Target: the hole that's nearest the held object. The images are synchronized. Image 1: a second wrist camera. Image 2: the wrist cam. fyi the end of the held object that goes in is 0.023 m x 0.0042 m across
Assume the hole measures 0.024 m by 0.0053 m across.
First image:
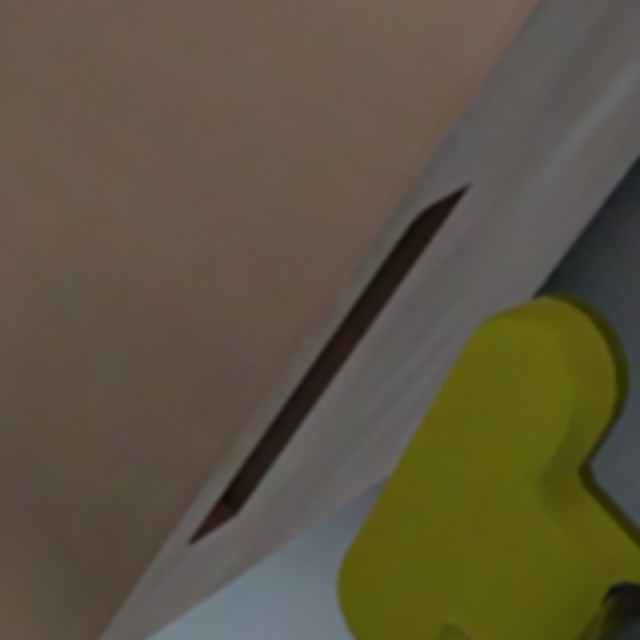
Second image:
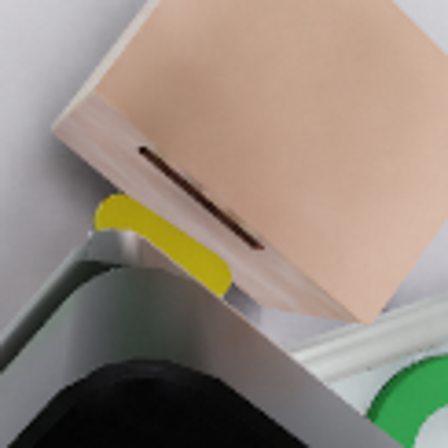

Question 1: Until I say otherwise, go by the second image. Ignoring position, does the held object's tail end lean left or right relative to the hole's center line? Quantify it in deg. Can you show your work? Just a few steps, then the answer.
Leading end at [176, 229]
10 mm back along its center line: [142, 282]
If it were straight, that would be at [137, 282]
The difference has a component of 4.8 px right
At about 6.69 px/mm, that's 4.8 / 6.69 = 0.7 mm
Its tail end leans asin(0.7 / 10) = 4° that way, so its leading end points left
Final answer: Right, 4°

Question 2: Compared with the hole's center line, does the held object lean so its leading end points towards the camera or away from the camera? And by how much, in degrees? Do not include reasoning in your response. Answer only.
Away, 11°

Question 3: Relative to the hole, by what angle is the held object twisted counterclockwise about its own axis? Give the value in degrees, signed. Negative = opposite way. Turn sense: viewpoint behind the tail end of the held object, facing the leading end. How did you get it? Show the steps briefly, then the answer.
Across its leading end, its midline runs from [118, 188] to [232, 269]
Matched to the hole, that would run from [121, 186] to [229, 270]
So it's rolled about 7° counterclockwise
Final answer: 7
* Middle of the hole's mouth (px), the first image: [321, 374]
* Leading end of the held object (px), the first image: [423, 434]
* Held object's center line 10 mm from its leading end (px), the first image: [556, 583]
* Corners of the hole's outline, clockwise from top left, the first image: [418, 210], [473, 182], [237, 515], [181, 551]
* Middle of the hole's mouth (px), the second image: [201, 199]
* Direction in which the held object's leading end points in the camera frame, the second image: [0.52, -0.82, 0.23]
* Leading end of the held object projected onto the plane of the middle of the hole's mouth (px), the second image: [197, 201]
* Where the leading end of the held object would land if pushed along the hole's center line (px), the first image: [344, 359]

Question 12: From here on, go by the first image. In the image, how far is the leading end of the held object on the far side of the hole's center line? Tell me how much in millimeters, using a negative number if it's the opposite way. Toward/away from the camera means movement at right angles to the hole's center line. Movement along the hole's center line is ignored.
1.6

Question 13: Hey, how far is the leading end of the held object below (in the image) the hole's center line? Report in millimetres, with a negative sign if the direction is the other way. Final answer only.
-1.3

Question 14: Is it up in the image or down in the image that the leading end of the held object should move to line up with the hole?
Down
